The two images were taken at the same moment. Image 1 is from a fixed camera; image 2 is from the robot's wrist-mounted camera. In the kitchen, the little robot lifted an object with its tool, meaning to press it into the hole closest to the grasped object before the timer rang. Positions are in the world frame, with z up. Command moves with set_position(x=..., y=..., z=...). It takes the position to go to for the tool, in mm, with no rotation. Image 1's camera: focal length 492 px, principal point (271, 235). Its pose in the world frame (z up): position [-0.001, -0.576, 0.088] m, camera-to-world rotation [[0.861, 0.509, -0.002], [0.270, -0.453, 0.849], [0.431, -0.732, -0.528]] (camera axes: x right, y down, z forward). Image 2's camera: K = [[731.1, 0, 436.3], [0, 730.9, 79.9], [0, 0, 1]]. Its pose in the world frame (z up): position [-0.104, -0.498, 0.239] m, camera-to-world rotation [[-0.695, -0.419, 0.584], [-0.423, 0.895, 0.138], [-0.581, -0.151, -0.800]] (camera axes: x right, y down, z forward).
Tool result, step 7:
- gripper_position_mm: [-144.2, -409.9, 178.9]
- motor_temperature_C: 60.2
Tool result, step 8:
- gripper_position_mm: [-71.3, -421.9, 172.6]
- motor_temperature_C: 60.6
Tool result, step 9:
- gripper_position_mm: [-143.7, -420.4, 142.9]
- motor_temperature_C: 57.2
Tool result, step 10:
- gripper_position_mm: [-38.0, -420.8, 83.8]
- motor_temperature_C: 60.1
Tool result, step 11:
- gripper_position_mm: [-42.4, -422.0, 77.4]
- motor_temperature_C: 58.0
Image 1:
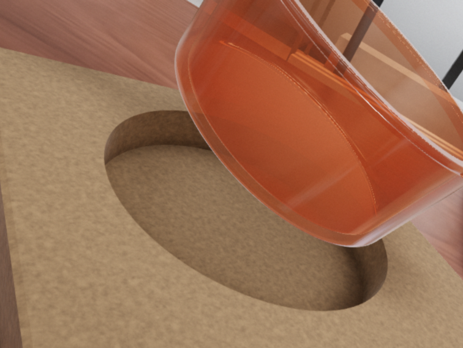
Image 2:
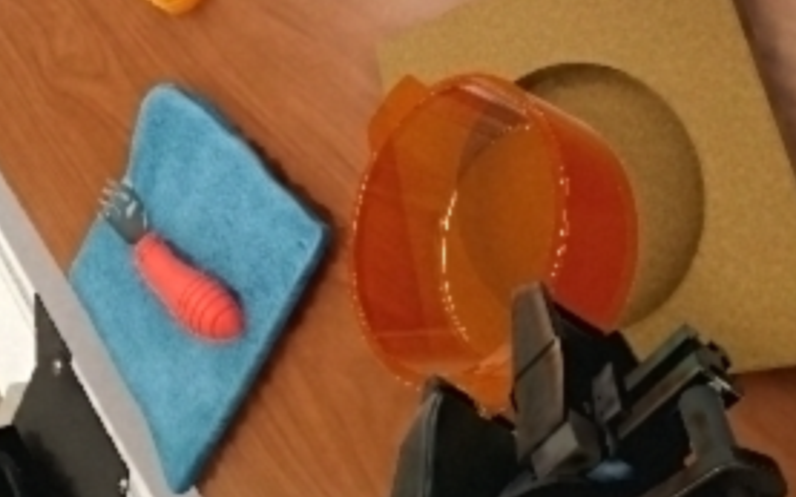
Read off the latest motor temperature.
58.0 C
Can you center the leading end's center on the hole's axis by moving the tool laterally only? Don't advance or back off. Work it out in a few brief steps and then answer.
Now at [-42.4, -422.0, 77.4]
Move by [1.6, -16.2, 0.0]
x: -42.4 + 1.6 = -40.8
y: -422.0 - 16.2 = -438.2
z: 77.4 + 0.0 = 77.4
Answer: set_position(x=-40.8, y=-438.2, z=77.4)
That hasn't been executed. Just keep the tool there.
set_position(x=-42.4, y=-422.0, z=77.4)
